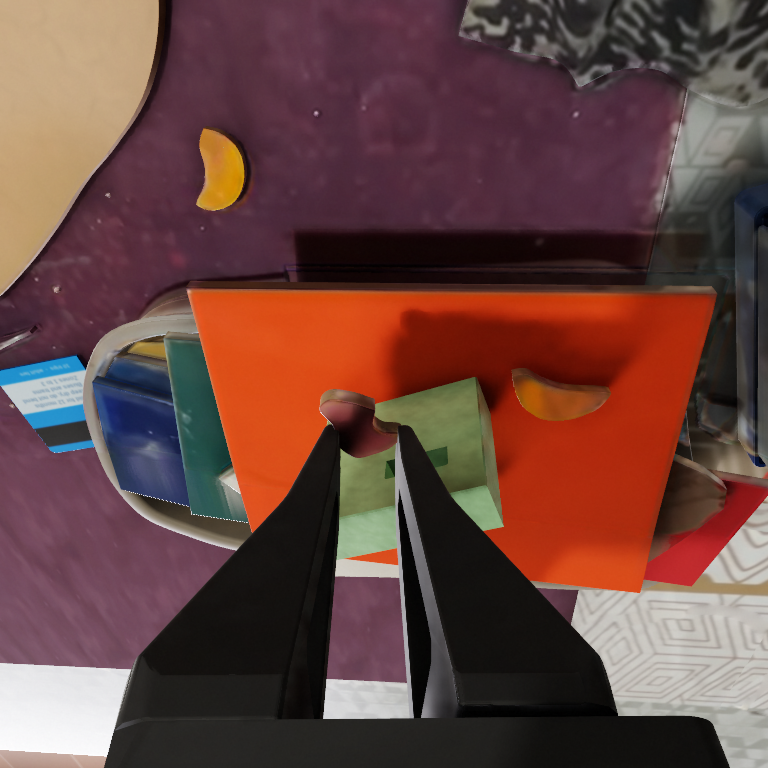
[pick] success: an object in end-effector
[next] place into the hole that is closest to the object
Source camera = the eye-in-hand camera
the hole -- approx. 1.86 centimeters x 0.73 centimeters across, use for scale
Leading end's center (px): (379, 447)
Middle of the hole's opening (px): (416, 462)
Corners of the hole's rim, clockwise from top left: (386, 461), (447, 446), (448, 464), (384, 479)
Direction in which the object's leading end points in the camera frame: [0.49, 0.61, 0.63]
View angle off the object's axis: 47 degrees
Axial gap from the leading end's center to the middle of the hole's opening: 20.8 mm
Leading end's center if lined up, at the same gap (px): (388, 407)
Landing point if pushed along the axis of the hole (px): (409, 504)
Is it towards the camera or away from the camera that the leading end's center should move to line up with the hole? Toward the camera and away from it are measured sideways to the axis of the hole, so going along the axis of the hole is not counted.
Away
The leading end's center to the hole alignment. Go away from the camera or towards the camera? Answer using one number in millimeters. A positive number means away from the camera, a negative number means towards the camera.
+13.5
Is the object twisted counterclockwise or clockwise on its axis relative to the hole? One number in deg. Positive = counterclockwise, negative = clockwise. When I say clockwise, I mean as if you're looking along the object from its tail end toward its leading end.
+1
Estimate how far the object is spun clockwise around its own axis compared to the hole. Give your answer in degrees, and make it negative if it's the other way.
-1
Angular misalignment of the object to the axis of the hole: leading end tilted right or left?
Right
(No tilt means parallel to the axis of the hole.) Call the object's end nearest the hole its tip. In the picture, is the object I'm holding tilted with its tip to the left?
No
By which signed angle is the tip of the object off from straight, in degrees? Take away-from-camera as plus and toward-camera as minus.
+7°
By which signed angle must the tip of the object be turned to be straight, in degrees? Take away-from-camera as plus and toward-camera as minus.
-7°
